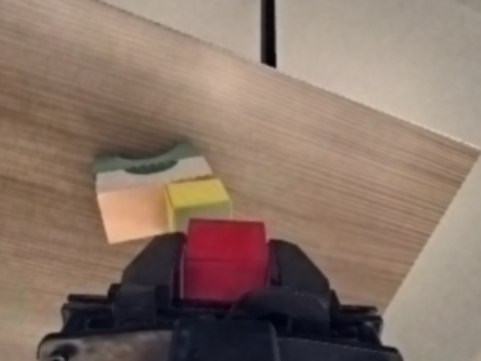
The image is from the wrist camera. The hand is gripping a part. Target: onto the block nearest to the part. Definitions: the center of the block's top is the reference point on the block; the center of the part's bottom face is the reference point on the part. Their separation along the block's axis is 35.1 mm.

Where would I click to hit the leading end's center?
x=225, y=249
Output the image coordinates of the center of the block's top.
x=204, y=231
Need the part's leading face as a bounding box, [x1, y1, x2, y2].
[188, 217, 264, 278]
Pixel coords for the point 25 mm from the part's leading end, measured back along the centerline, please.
x=224, y=284
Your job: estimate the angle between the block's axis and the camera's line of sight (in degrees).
29°
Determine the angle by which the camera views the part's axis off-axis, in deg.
32°
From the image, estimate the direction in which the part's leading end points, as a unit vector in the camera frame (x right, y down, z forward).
[0.01, -0.57, 0.82]
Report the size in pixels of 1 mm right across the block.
2.1
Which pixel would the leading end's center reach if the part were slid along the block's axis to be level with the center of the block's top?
x=209, y=213
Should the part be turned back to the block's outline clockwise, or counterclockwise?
counterclockwise
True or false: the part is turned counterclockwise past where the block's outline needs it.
False
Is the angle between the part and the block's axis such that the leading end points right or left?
right
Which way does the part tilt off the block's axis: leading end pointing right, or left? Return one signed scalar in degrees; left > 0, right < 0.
-13
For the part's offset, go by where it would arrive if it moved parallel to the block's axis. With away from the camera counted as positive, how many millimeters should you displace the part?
8.0 mm
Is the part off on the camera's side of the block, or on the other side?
the camera's side
